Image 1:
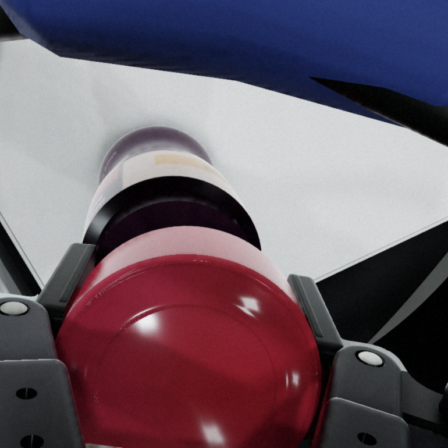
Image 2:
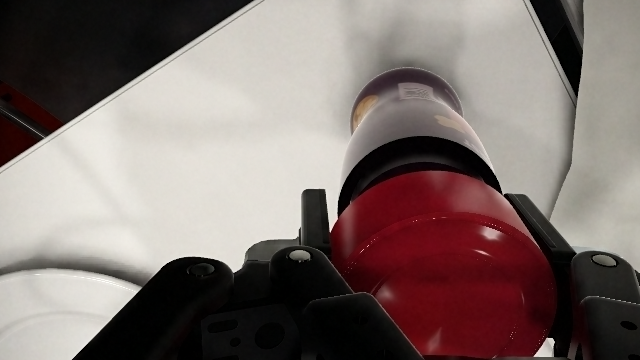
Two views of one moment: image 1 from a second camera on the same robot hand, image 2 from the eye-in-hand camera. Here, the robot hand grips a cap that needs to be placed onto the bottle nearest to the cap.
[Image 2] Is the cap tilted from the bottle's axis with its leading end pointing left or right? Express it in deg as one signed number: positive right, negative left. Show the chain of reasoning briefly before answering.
Leading end at x=424, y=262
20 mm back along its center line: x=440, y=312
If it were straight, that would be at x=431, y=308
The difference has a component of 8.5 px right
At about 4.7 px/mm, that's 8.5 / 4.7 = 1.8 mm
Its rear end leans asin(1.8 / 20) = 5° that way, so its leading end points left
Answer: -5
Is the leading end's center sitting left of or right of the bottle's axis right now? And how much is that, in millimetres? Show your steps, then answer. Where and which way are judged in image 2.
Leading end at x=424, y=262, bottle at x=422, y=231
Gap along the axis ≈ 22.7 mm
Pushed straight on, it lands at x=418, y=221
Its miss has a component of 2.1 px left
Scale that way ≈ 3.62 px/mm
Offset = 2.1 / 3.62 = 0.6 mm
Answer: Left, 0.6 mm
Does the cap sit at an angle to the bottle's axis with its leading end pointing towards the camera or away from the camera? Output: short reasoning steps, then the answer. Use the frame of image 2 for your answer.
If it were straight, the cap would be seen about 30° from end-on
It's seen about 34° from end-on
Its rear end leans 34 - 30 = 4° away from the camera, so its leading end points towards the camera
Answer: Towards
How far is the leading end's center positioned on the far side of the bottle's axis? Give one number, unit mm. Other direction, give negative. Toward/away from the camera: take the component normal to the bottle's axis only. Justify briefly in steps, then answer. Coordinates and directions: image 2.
Image 2: leading end at x=424, y=262, bottle at x=422, y=231
Image 1: leading end at x=186, y=336, bottle at x=175, y=281
Let g be the gap along the axis, d the offset away from image 2's camera, and s the offset to the right in image 2
s ≈ -0.6 mm
In image 2 it looks 7.4 mm out along the axis: 0.46 g + 0.89 d = 7.4
In image 1 it looks 12.1 mm out along the axis: 0.4 g - 0.91 d - 0.08 s = 12.1
Solving: g = 22.5 mm, d = -3.3 mm
Answer: -3.3
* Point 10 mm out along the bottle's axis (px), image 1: x=178, y=298
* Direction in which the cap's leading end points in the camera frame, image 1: [-0.04, -0.23, 0.97]
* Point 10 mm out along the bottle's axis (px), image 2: x=424, y=249
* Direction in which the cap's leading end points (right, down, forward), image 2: [-0.02, -0.42, 0.91]
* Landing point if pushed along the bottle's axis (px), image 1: x=178, y=293
